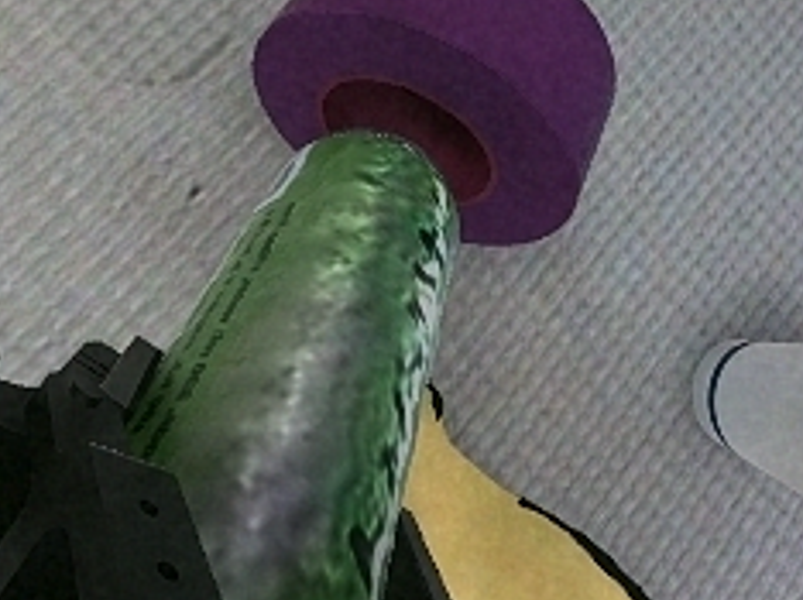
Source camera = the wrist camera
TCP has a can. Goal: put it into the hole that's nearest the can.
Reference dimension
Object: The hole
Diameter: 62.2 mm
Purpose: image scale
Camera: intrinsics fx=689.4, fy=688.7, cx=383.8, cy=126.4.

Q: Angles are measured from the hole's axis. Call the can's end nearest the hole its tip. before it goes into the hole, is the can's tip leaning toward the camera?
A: no
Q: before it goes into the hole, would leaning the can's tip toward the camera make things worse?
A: no
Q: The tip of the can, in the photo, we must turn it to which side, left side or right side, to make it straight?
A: right
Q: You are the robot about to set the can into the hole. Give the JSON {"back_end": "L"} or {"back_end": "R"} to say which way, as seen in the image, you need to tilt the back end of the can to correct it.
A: {"back_end": "L"}
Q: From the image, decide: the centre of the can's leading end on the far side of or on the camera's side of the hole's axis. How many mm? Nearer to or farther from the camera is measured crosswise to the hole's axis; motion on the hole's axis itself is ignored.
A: Hard to tell from this view: somewhere between 9 mm to the camera's side and 1 mm to the far side. A closer look or another angle would help.
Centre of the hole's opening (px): [403, 145]
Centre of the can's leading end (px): [371, 200]
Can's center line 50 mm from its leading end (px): [325, 313]
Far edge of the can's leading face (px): [344, 255]
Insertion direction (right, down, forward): [0.43, -0.74, 0.52]
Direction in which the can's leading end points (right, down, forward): [0.22, -0.48, 0.85]
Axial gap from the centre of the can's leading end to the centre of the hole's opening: 26 mm
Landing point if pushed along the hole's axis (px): [406, 137]
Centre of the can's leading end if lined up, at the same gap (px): [369, 206]
